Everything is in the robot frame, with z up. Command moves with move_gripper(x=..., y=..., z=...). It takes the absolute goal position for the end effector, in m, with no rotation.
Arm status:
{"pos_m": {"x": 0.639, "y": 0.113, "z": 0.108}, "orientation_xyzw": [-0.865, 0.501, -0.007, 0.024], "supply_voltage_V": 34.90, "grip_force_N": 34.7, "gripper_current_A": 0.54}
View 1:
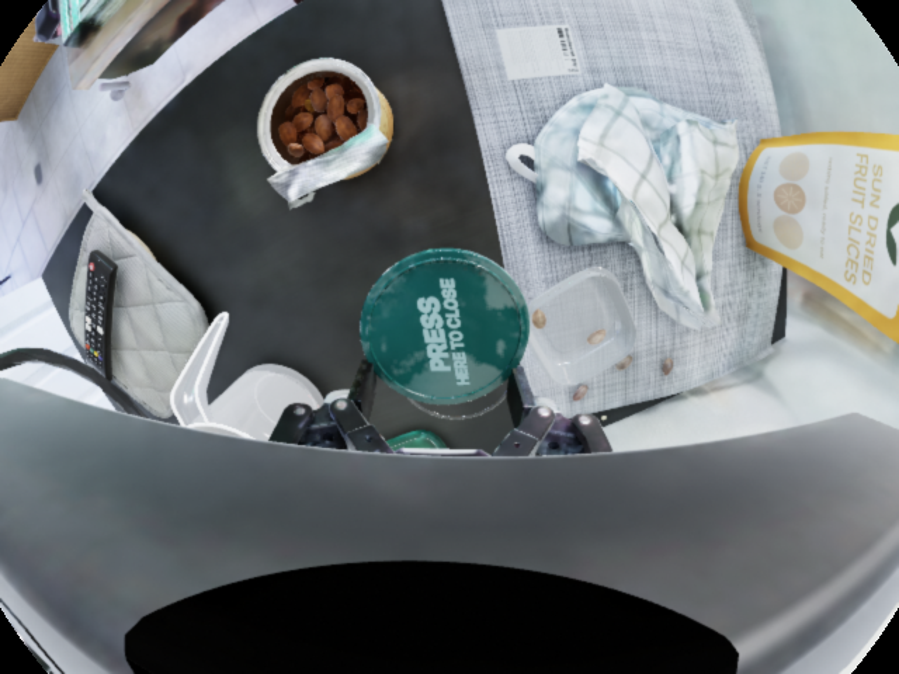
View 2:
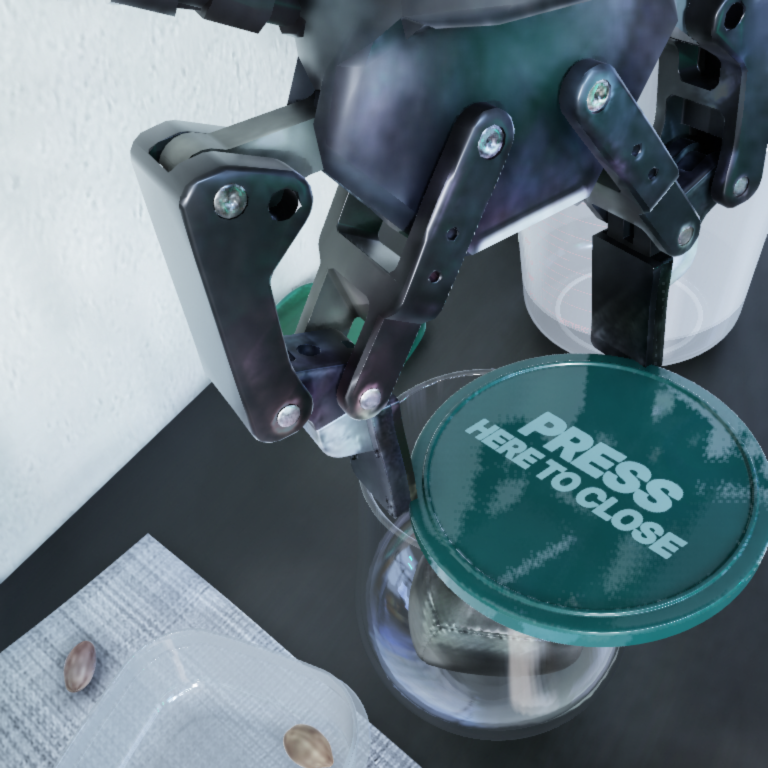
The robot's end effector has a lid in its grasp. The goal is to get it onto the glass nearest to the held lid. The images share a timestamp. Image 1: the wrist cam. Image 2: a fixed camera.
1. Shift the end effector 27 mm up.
move_gripper(x=0.639, y=0.113, z=0.135)

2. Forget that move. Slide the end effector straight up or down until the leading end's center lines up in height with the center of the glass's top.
move_gripper(x=0.639, y=0.113, z=0.099)
